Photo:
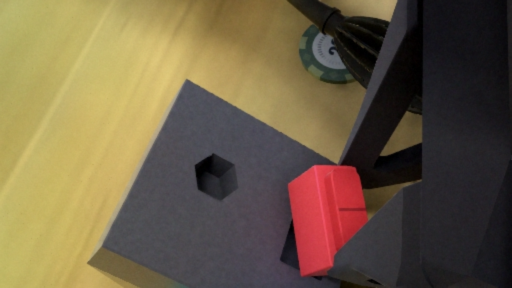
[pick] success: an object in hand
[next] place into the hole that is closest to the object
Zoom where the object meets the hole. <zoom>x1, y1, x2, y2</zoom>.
<zoom>210, 118, 380, 288</zoom>
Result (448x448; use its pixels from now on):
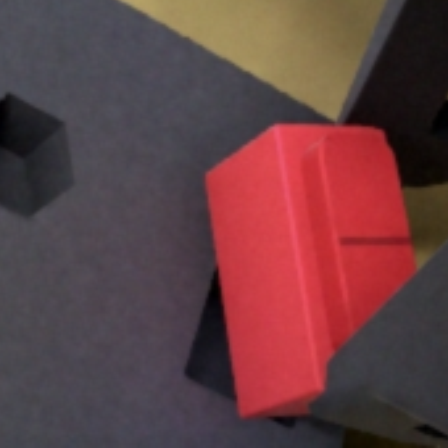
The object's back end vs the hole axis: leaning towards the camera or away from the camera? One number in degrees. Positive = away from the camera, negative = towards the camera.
-3
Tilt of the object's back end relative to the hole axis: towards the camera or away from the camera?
towards
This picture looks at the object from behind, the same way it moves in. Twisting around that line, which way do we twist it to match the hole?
Clockwise.
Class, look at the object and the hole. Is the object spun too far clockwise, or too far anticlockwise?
anticlockwise
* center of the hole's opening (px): (271, 287)
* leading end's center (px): (274, 290)
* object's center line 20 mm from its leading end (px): (357, 249)
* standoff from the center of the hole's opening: 2.0 mm
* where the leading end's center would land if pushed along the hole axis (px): (266, 294)
